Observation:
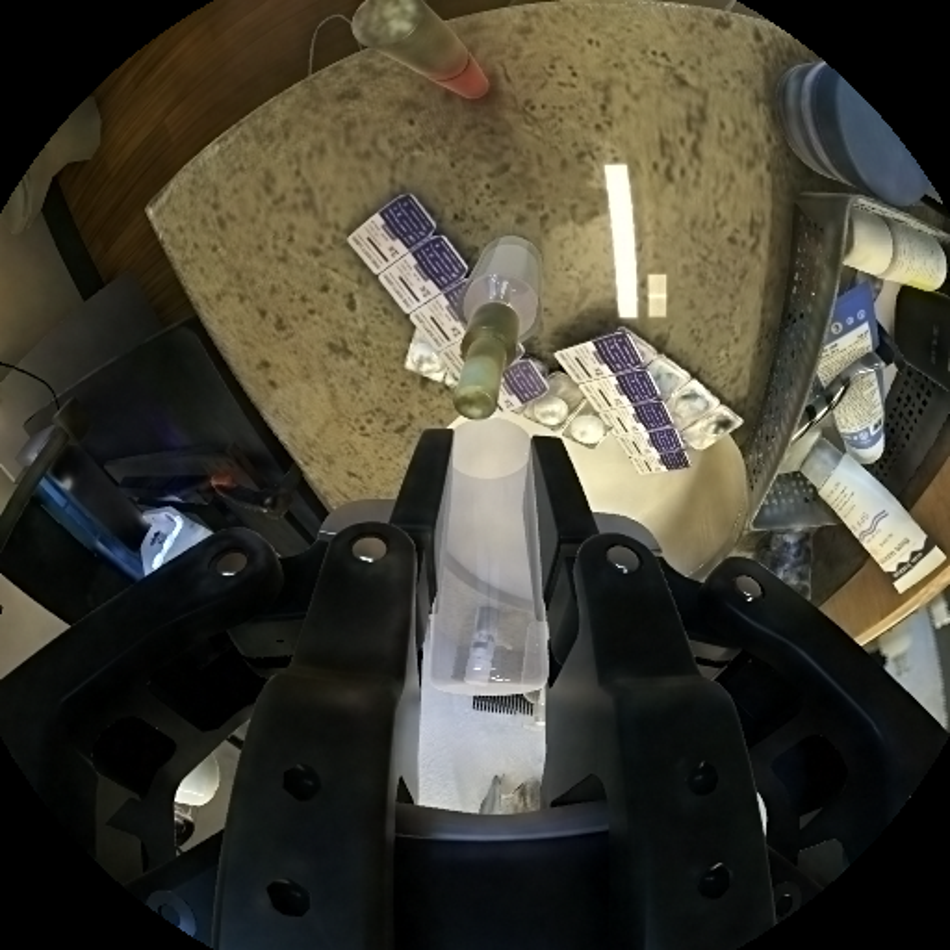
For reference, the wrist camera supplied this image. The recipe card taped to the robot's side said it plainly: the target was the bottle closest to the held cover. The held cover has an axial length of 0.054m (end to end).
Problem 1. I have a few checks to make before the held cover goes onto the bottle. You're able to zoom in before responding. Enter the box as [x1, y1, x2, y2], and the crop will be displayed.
[330, 320, 660, 650]
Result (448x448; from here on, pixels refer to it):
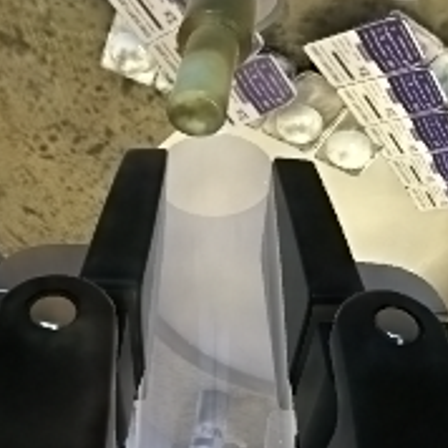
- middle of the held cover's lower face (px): (214, 177)
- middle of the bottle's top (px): (195, 116)
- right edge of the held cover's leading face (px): (272, 185)
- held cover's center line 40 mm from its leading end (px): (214, 396)
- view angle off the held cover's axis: 45°
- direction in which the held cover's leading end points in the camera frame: [0.02, -0.76, 0.65]
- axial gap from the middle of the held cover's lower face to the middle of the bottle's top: 14.0 mm
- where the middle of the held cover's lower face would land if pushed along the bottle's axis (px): (224, 128)
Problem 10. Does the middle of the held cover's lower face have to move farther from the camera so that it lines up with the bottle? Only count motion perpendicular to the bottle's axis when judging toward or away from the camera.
no
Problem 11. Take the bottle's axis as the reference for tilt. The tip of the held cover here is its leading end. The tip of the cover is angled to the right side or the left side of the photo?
It is angled to the left side.
